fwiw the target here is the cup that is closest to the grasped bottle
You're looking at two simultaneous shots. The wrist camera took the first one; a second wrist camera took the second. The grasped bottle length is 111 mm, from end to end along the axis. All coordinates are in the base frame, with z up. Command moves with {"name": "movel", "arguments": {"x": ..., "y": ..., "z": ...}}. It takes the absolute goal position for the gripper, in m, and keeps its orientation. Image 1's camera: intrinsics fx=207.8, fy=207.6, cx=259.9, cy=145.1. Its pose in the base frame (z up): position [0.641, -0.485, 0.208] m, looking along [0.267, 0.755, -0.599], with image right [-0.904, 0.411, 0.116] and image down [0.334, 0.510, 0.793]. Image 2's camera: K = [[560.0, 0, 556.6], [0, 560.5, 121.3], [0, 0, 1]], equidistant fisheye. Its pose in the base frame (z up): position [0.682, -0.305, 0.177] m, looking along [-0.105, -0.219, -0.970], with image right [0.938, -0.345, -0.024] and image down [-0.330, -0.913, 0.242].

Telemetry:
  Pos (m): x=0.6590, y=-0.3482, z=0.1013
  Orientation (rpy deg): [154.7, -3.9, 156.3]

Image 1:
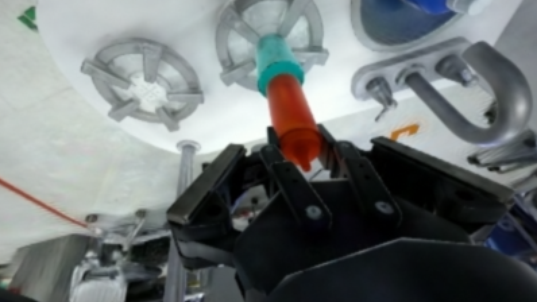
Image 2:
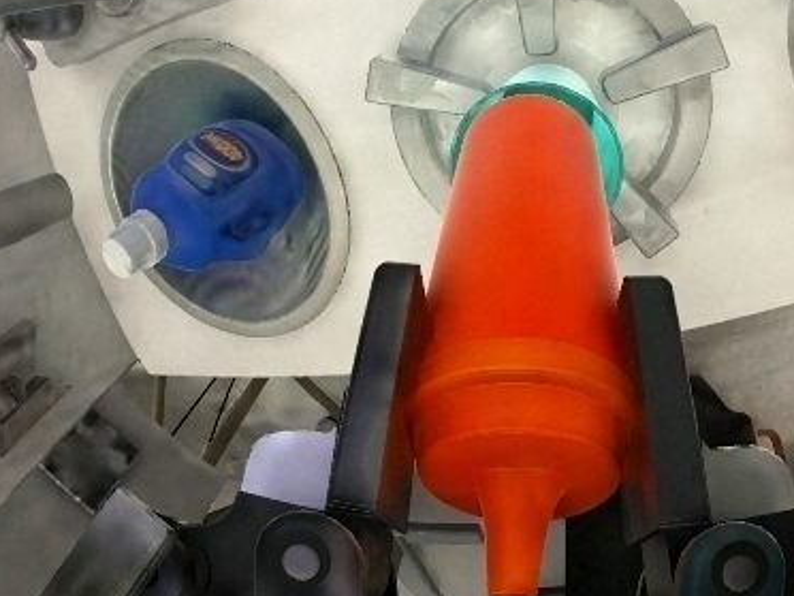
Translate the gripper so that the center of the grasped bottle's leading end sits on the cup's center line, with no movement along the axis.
{"name": "movel", "arguments": {"x": 0.6584, "y": -0.3538, "z": 0.1013}}
